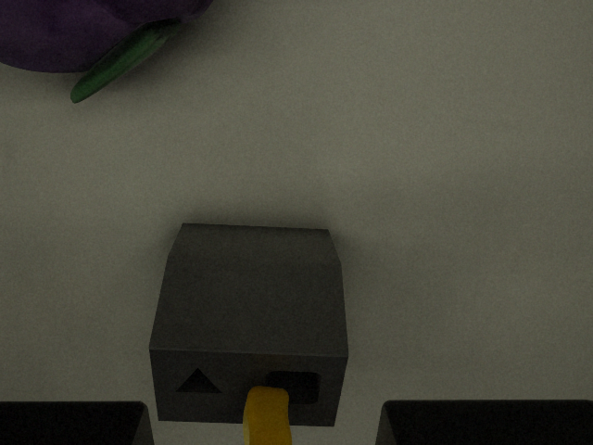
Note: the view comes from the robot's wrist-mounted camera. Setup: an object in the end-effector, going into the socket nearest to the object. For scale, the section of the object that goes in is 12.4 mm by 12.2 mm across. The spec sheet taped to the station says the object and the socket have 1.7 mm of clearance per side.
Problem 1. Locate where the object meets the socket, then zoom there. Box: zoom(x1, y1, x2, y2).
zoom(160, 255, 350, 445)
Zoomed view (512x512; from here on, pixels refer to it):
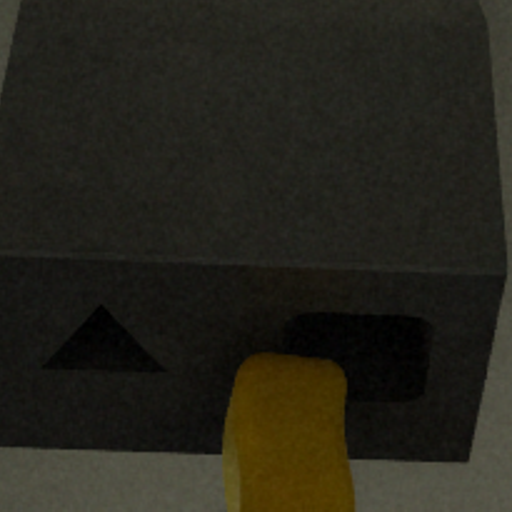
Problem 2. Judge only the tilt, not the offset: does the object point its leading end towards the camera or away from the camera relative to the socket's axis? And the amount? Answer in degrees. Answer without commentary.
0.7 deg towards
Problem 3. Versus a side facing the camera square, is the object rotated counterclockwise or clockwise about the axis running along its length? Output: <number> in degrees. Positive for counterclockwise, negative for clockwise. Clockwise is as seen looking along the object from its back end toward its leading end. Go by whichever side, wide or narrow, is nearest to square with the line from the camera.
-9.1
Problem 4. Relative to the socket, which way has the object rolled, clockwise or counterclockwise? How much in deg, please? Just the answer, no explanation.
7.3 deg clockwise
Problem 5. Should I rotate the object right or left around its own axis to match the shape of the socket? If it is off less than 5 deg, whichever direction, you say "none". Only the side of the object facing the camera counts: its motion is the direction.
Left
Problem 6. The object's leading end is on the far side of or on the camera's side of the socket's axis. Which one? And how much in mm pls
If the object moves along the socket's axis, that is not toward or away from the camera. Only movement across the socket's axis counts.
0 mm
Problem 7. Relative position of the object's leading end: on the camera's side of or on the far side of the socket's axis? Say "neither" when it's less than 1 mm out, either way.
neither
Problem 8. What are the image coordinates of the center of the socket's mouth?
[356, 358]
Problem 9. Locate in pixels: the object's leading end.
[287, 376]
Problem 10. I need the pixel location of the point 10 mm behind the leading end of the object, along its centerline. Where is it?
[285, 462]
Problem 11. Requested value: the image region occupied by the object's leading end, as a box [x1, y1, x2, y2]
[229, 341, 346, 409]
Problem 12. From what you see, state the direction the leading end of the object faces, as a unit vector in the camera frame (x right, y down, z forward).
[-0.02, -0.67, 0.74]
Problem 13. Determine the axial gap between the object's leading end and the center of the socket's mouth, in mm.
2
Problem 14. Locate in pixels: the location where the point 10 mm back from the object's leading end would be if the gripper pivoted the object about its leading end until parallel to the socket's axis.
[284, 461]
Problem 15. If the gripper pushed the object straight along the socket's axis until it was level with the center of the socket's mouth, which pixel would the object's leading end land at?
[287, 360]
